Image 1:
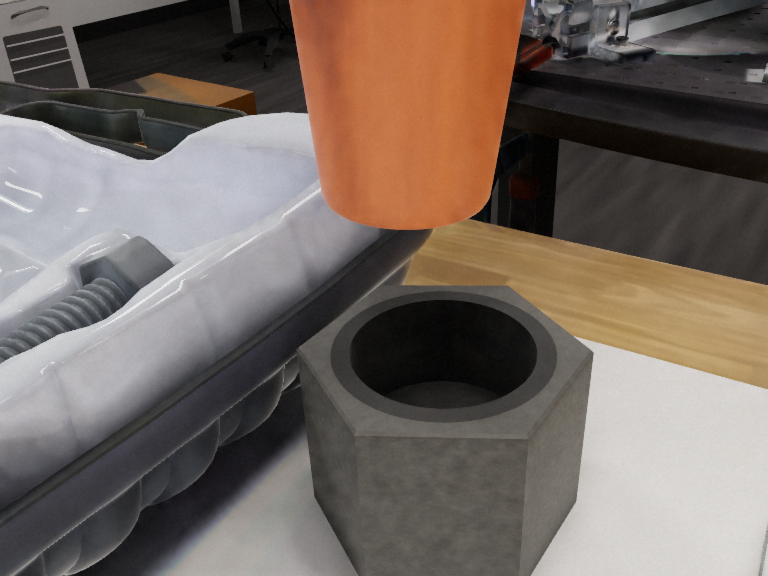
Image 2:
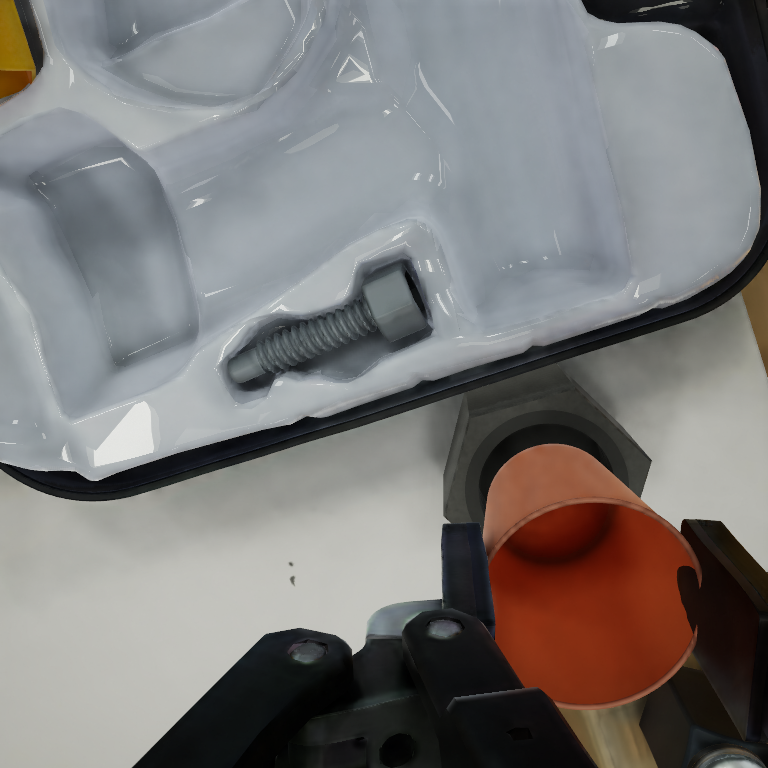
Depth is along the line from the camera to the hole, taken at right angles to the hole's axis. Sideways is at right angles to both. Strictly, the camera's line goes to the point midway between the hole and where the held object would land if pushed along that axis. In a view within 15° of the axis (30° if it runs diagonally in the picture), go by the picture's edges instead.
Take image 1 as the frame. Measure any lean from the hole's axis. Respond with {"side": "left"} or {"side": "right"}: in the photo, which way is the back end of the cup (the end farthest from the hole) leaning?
{"side": "right"}
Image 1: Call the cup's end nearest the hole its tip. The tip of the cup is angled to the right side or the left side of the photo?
It is angled to the left side.
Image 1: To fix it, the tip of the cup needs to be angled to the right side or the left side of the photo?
It needs to be angled to the right side.
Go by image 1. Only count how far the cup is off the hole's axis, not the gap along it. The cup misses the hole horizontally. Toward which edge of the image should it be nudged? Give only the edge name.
right
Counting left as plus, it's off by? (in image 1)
6.3 mm
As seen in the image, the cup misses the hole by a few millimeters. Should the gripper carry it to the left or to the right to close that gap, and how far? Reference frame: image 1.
To the right, 6.3 mm
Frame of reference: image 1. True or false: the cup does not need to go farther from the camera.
True
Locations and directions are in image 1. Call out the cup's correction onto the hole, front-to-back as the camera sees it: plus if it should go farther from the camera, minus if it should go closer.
-2.9 mm
